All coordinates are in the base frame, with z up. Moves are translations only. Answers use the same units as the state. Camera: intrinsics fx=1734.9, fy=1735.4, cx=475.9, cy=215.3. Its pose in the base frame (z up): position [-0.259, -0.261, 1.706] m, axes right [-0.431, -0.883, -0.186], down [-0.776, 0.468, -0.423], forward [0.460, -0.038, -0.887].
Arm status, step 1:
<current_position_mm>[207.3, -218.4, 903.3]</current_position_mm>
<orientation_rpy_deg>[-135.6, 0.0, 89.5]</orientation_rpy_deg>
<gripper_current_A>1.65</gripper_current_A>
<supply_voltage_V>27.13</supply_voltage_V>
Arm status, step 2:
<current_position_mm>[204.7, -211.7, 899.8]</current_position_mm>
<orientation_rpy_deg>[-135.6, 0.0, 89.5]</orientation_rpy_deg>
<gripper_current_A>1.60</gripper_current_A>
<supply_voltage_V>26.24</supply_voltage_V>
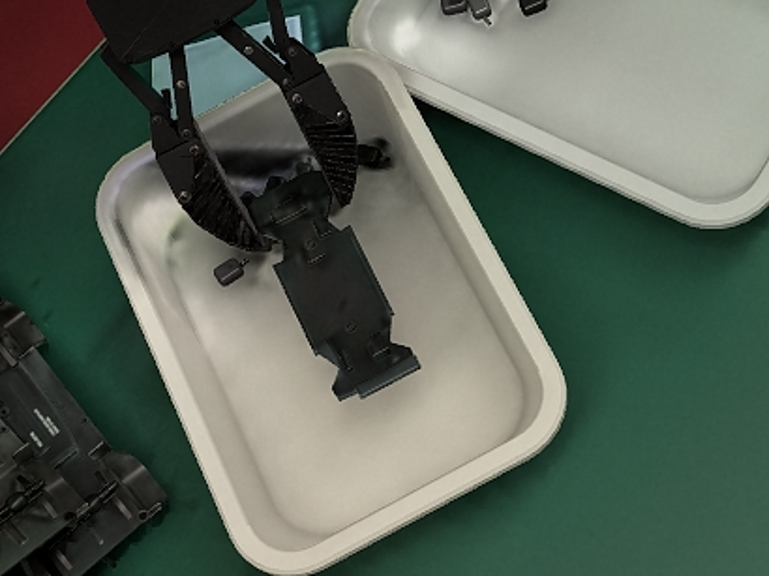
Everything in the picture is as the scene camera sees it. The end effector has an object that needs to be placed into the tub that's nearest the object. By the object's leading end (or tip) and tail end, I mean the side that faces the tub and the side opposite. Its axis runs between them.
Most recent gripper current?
1.60 A
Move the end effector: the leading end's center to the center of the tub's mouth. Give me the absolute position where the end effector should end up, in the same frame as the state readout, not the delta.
[210.2, -203.2, 890.9]
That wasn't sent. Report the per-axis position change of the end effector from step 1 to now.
[-2.6, 6.7, -3.5]
